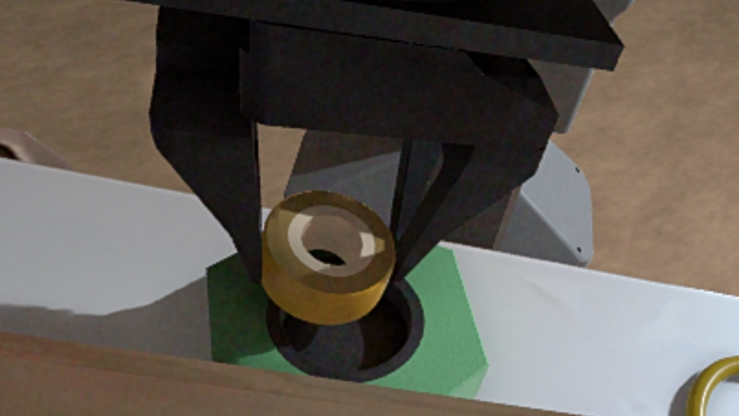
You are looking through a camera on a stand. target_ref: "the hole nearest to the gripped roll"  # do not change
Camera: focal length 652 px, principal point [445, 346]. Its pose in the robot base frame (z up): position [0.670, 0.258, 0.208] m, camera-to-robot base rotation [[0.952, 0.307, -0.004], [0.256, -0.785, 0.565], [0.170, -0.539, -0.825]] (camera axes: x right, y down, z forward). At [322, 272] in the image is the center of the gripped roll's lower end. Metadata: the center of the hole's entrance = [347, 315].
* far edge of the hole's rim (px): [348, 264]
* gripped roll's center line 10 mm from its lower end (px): [327, 255]
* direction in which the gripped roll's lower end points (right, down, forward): [-0.33, 0.47, 0.82]
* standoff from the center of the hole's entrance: 5.7 mm
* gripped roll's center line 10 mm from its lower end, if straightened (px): [322, 253]
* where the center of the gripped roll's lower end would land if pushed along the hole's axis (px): [321, 282]
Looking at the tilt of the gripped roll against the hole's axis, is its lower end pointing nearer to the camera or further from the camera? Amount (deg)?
3 deg further
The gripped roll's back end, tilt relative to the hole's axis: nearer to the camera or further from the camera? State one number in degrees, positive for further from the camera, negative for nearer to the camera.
-3
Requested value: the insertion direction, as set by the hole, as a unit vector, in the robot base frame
[0.00, 0.00, -1.00]
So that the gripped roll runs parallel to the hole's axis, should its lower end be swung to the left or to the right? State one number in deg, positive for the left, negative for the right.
-9
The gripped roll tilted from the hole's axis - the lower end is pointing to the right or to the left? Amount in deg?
9 deg left
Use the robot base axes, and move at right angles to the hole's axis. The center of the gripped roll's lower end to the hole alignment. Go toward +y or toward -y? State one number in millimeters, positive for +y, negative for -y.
-9.9
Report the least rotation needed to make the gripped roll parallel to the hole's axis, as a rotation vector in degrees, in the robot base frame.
[0, -10, 0]
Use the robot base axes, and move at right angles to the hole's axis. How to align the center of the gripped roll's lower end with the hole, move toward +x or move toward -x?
+x
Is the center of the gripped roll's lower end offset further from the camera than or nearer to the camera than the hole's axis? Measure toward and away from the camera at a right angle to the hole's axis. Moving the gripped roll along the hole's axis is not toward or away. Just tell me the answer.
further
